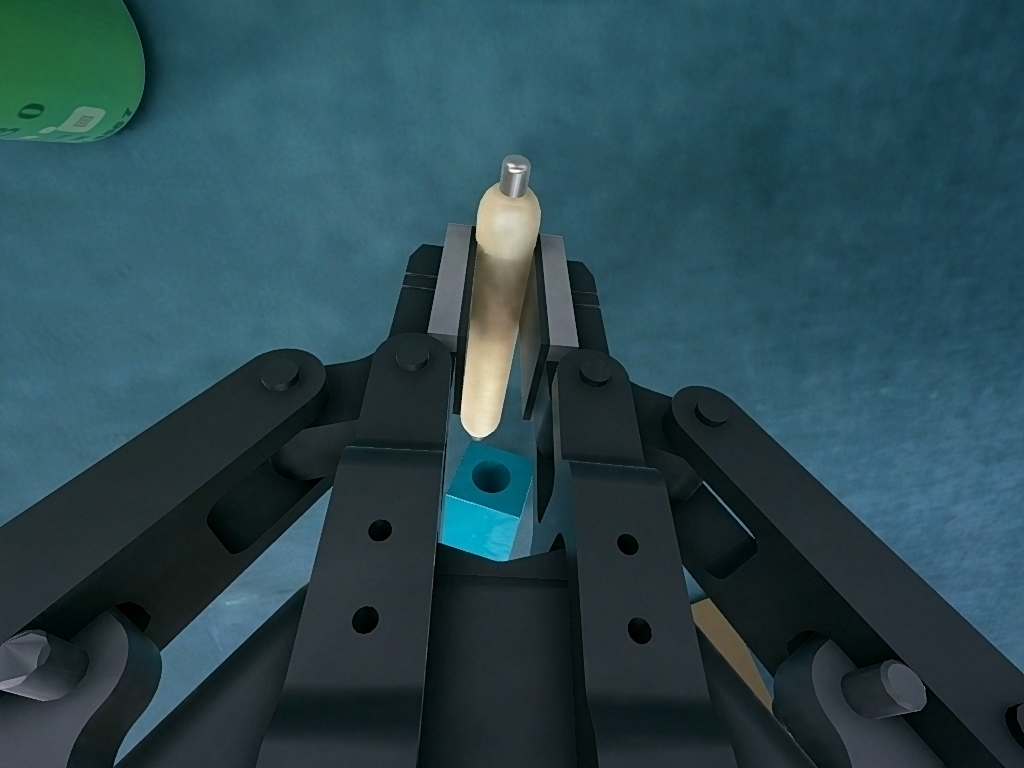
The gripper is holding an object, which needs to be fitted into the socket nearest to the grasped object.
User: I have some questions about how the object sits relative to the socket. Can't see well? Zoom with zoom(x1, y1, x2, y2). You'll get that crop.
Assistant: zoom(410, 310, 610, 510)
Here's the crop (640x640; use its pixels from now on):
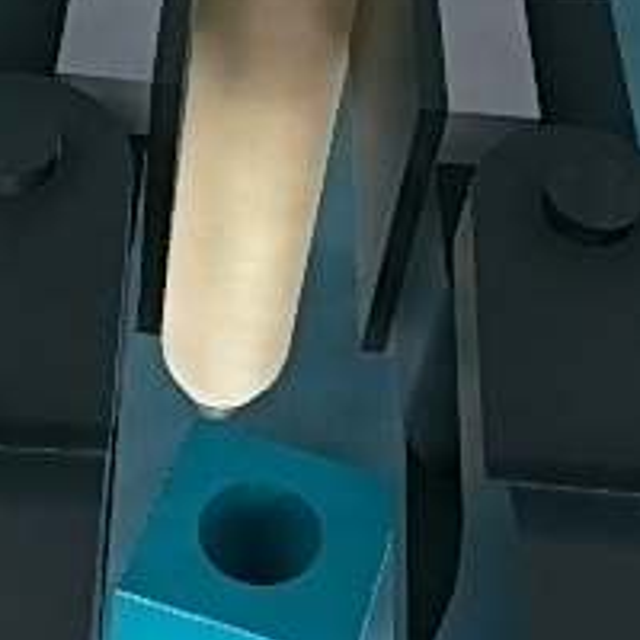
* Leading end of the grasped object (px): (216, 407)
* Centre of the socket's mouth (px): (260, 531)
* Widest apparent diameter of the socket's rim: 125 px
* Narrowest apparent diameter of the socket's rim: 103 px
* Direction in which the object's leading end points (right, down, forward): [-0.13, 0.60, 0.79]
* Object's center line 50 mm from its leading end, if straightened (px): (268, 30)
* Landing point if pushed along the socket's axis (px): (201, 512)

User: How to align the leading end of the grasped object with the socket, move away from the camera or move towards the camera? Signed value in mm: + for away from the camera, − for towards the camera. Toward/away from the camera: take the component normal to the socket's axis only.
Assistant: -1.4

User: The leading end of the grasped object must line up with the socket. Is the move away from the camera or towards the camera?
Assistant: Towards

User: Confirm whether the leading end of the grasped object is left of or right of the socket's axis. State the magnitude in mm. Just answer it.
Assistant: Left, 7.0 mm

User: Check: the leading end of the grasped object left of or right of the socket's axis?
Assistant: Left

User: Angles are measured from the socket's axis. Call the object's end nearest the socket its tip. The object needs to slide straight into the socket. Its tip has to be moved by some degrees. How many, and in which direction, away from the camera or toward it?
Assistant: 9 degrees, toward the camera.

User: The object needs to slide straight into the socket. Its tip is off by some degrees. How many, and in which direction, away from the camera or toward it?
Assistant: 9 degrees, away from the camera.
